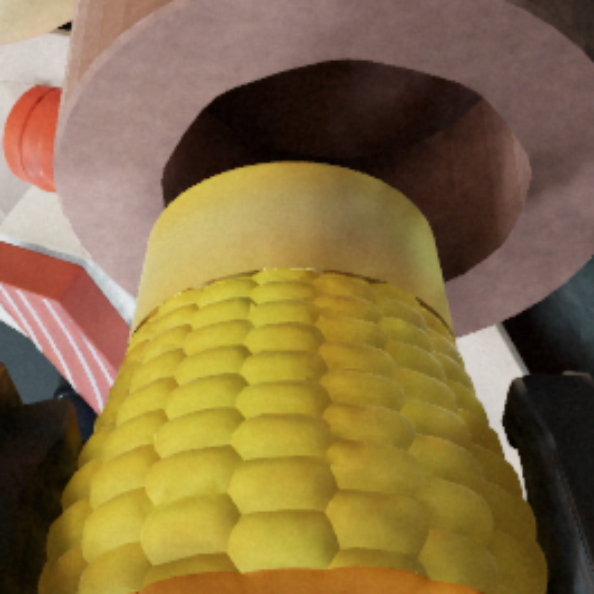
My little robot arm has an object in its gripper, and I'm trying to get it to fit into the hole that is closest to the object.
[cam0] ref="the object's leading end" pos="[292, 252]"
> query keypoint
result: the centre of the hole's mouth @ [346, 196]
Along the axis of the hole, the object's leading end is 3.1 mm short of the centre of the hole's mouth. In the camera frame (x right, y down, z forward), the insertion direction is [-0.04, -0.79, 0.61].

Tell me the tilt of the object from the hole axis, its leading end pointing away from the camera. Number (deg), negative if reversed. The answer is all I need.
-1
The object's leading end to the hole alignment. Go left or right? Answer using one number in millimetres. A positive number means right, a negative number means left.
5.0
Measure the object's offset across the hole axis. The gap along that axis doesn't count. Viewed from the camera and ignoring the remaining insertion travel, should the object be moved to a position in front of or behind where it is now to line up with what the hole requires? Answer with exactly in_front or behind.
in_front
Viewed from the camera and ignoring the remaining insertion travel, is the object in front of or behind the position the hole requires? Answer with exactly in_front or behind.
behind
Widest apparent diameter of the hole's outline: 368 px
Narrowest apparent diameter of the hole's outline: 242 px
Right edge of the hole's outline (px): [530, 193]
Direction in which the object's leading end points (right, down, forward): [-0.04, -0.80, 0.60]
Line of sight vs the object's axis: 52 deg
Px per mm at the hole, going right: 11.1
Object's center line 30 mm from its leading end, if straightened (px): [292, 555]
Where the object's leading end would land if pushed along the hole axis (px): [292, 226]
